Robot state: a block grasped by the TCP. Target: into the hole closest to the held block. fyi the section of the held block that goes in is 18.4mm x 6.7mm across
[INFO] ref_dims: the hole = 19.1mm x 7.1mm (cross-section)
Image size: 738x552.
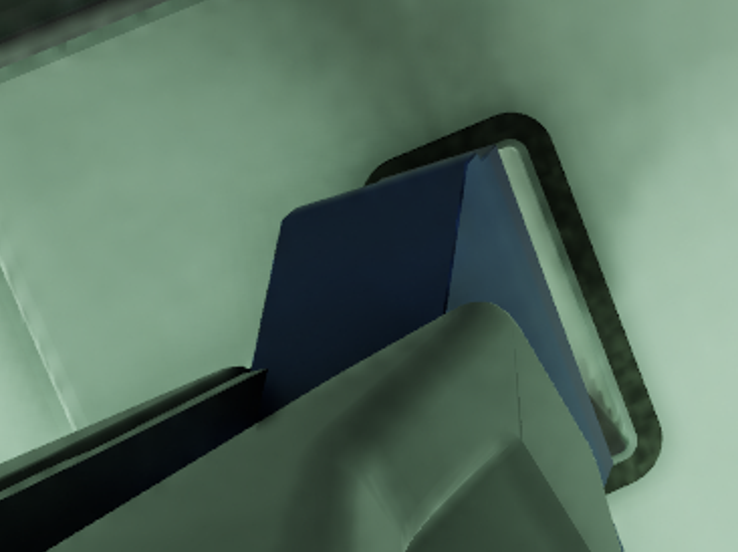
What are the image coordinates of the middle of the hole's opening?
x=513, y=323
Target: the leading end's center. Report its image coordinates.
x=496, y=322
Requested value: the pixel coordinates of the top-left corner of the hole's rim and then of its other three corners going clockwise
x=395, y=197, x=511, y=147, x=626, y=445, x=515, y=495
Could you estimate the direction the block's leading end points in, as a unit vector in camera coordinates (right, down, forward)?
[0.20, -0.16, 0.97]
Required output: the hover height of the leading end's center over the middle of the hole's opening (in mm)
8.5
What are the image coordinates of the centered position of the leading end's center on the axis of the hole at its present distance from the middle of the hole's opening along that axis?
x=548, y=366
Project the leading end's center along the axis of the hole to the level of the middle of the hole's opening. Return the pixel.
x=465, y=282
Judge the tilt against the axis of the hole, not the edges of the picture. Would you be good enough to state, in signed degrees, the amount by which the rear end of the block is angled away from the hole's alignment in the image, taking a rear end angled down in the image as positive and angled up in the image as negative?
+2°
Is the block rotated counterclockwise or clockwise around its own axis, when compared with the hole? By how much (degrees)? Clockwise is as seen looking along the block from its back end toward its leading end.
1° clockwise
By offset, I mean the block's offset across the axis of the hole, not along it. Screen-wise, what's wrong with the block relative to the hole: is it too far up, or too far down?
It's too far up on the screen.
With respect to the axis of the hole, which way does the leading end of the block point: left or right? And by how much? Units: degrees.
24° right
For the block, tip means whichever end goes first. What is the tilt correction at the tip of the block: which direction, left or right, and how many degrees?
Left, 24°
